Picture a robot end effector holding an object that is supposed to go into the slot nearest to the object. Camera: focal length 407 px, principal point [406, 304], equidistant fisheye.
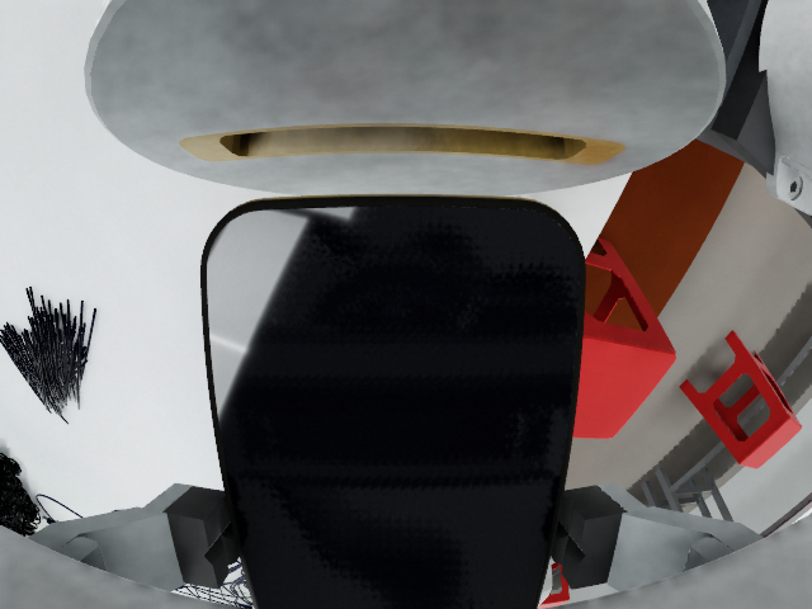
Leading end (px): [392, 196]
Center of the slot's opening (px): [405, 139]
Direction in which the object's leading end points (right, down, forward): [0.00, -0.99, -0.11]
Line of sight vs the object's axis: 81°
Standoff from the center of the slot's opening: 13.2 mm
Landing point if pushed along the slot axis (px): [392, 128]
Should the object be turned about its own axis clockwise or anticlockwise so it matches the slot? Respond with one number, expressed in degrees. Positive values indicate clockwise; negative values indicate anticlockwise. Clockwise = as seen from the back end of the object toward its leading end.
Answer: 1
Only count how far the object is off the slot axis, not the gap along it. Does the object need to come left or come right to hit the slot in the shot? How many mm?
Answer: Right, 2.4 mm
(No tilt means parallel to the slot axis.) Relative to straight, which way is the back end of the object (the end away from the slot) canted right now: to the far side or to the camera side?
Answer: Far side
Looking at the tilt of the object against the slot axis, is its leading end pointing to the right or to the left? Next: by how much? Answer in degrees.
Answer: 0°
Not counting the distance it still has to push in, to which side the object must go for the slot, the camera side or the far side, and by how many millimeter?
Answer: To the far side, 5.9 mm.
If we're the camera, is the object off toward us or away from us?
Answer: toward us
